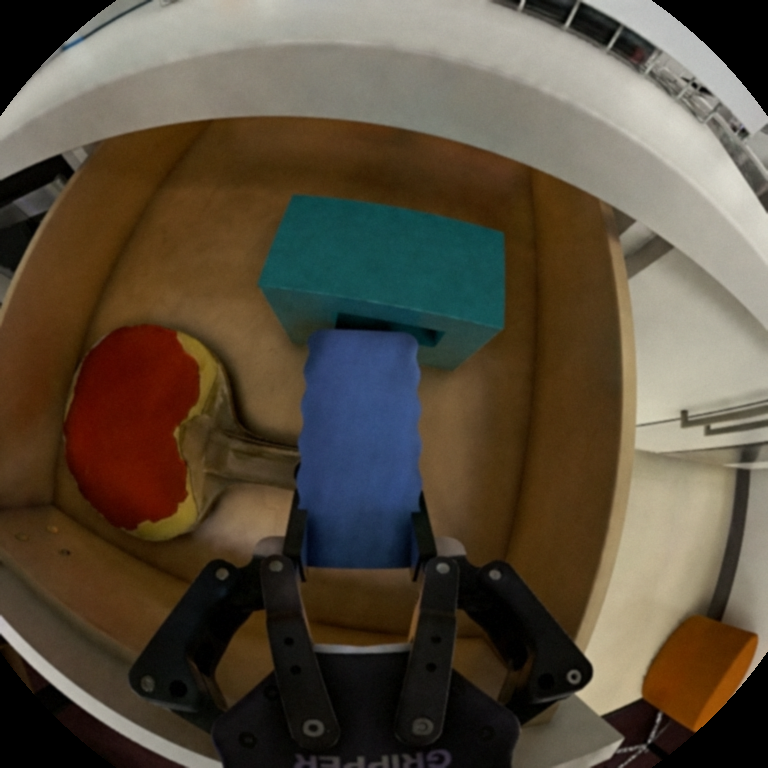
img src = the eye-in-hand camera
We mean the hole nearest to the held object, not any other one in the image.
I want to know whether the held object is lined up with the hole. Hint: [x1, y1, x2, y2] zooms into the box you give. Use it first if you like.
[180, 190, 640, 650]
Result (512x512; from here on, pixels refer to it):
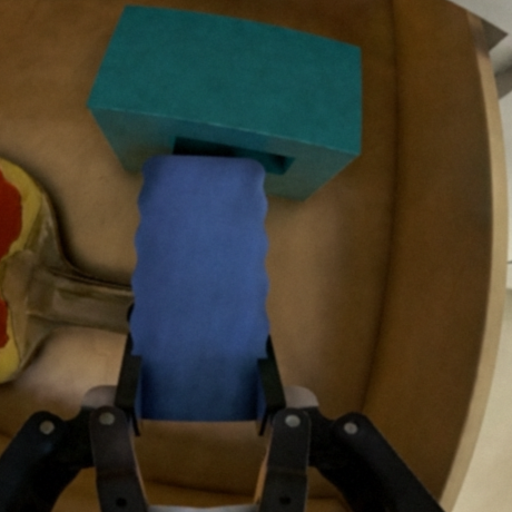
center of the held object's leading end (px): [202, 165]
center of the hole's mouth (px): [230, 156]
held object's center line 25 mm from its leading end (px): [200, 219]
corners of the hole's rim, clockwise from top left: [168, 134], [296, 158], [283, 175], [172, 155]
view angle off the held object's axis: 64°
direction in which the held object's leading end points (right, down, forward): [0.01, -0.95, 0.31]
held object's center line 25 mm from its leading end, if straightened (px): [192, 219]
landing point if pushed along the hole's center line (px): [205, 152]

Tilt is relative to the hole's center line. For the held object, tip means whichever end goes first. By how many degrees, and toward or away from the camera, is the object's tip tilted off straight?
6 degrees, away from the camera.

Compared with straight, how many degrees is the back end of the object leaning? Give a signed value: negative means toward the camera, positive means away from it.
-6°

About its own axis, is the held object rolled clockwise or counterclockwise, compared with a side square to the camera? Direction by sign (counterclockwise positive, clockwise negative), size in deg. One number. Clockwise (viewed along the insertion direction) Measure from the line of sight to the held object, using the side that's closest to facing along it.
-1

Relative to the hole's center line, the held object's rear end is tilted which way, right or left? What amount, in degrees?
8° right

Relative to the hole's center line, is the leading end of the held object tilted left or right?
left

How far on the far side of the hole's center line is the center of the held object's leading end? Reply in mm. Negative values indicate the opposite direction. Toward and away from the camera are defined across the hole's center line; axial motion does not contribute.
2
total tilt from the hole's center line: 10°
